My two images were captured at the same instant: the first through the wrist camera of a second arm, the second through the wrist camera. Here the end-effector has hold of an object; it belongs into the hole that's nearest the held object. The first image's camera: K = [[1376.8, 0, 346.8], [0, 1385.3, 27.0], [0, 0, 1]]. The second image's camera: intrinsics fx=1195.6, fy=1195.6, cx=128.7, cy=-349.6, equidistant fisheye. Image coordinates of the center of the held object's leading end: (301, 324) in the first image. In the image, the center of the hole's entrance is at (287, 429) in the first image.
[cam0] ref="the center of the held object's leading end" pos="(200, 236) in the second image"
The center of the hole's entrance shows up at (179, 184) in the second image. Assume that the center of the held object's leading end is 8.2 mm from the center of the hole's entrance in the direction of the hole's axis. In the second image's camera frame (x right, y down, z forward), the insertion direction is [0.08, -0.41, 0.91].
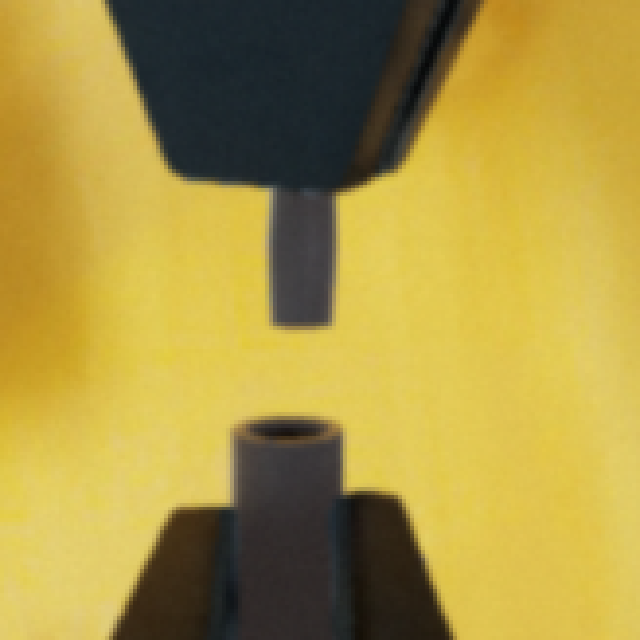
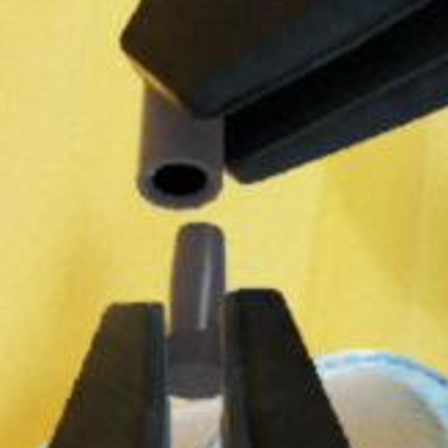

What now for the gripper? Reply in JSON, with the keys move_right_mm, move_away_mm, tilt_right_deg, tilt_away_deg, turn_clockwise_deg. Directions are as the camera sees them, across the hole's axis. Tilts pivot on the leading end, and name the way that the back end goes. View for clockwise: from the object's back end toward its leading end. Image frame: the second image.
{"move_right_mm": -2.2, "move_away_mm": 2.2, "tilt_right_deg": 0, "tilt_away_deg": -1, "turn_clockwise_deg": 0}
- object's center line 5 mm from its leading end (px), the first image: (302, 255)
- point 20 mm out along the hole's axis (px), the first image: (292, 161)
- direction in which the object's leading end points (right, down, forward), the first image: [-0.01, 1.00, -0.07]
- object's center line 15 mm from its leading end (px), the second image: (193, 372)
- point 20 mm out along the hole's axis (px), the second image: (168, 352)
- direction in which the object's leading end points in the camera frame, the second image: [0.07, -0.42, 0.90]
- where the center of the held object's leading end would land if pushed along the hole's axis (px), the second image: (202, 171)
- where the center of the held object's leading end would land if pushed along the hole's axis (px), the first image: (299, 438)

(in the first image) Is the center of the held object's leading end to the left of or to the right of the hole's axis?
right

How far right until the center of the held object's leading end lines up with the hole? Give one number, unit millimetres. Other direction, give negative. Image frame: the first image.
-0.9
